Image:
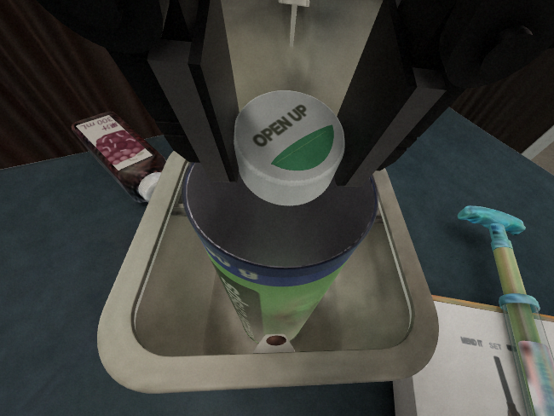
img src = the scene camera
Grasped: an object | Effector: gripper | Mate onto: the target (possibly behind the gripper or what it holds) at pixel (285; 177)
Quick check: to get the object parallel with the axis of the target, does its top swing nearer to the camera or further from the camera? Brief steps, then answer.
Lower end at (287, 161)
10 mm back along its center line: (289, 141)
If it were straight, that would be at (289, 134)
The difference has a component of 6.0 px nearer to the camera
At about 2.19 px/mm, that's 6.0 / 2.19 = 2.7 mm
Its top leans asin(2.7 / 10) = 16° that way, so its lower end points further from the camera
So: further

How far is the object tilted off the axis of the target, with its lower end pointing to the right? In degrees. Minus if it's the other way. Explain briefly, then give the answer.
Lower end at (287, 161)
10 mm back along its center line: (289, 141)
If it were straight, that would be at (289, 134)
The difference has a component of 1.0 px to the right
At about 3.53 px/mm, that's 1.0 / 3.53 = 0.3 mm
Its top leans asin(0.3 / 10) = 2° that way, so its lower end points to the left
So: -2

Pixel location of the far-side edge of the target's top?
(289, 121)

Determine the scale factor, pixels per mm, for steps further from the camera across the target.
2.1

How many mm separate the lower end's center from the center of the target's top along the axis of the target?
7.4 mm

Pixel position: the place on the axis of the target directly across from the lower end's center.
(286, 161)

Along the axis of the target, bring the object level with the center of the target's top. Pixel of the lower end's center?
(285, 177)
